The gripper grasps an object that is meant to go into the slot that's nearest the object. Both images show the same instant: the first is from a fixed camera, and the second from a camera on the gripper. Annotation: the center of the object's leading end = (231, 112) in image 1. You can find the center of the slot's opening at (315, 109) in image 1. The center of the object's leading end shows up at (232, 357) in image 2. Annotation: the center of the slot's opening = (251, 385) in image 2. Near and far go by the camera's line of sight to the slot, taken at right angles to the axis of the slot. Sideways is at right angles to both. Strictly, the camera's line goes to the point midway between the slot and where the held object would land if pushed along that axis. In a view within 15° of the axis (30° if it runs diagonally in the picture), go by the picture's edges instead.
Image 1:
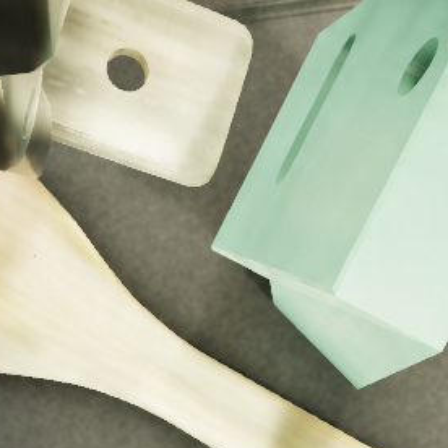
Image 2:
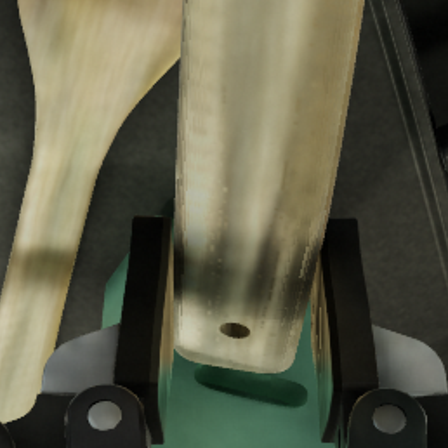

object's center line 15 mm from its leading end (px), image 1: (143, 78)
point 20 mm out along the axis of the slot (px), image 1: (209, 46)
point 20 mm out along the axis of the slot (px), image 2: (273, 346)
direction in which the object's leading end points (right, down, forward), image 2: [-0.02, 0.68, 0.73]
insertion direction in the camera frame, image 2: [-0.21, 0.70, 0.68]
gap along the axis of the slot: 12 mm
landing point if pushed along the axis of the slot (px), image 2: (220, 380)
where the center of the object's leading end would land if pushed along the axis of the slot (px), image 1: (295, 149)
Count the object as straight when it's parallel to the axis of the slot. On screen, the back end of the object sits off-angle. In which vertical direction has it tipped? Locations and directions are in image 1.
Down
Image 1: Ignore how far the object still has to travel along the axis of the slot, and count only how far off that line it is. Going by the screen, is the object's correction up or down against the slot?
The correction is up on the screen.
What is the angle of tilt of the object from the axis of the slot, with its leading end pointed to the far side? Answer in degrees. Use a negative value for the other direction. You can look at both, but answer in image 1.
7
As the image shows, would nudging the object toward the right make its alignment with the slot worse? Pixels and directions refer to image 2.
No
